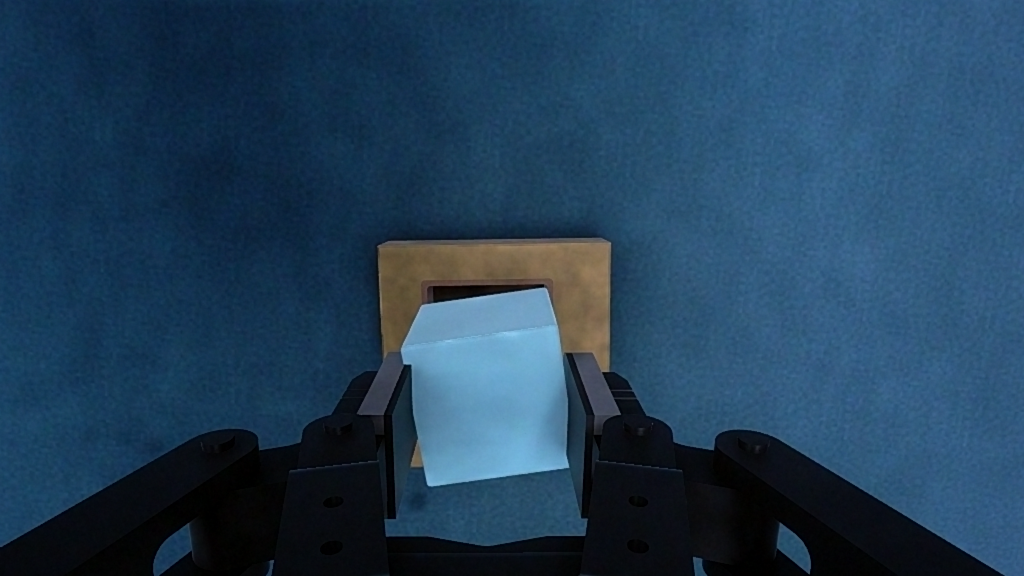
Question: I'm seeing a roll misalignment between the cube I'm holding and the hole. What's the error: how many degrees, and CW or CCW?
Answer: 7° CCW
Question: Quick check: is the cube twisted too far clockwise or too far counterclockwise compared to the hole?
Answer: counterclockwise
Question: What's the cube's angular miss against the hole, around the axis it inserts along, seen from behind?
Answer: 7 degrees counterclockwise
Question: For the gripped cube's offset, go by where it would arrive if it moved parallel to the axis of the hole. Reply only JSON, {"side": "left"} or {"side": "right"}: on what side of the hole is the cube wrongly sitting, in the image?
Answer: {"side": "right"}
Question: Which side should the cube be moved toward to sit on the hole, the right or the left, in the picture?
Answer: left
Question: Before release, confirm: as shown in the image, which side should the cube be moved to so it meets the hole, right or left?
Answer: Left
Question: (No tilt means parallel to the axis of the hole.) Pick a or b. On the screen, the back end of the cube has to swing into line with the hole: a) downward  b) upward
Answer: b
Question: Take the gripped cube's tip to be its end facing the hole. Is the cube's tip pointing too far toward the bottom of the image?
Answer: No
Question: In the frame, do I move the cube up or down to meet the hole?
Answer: down
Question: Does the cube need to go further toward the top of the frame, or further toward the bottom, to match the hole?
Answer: Further toward the bottom
